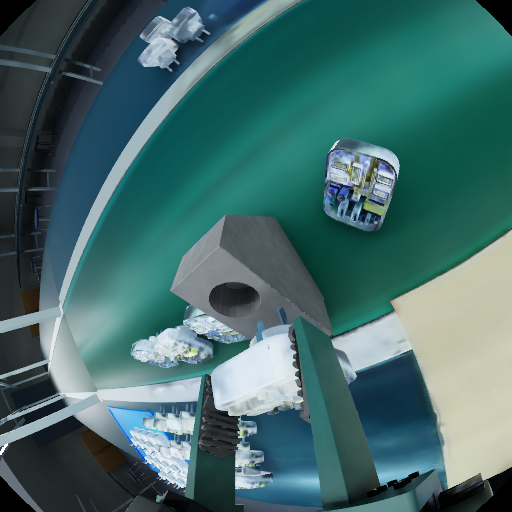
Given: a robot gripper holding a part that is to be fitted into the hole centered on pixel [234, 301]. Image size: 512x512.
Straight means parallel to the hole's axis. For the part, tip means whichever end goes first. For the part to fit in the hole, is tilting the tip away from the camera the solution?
Yes
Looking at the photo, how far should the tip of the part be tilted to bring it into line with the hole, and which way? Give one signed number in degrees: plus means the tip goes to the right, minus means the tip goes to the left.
11°
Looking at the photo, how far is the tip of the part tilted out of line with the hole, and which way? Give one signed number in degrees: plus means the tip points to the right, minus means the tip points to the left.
-11°
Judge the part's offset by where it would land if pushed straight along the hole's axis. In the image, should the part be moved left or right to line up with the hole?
Left
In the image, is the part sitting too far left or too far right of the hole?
Right
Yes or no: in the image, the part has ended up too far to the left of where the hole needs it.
No
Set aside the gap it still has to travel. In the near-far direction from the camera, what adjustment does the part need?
Move it farther from the camera.
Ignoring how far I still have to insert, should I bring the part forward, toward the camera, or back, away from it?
I should bring it back.
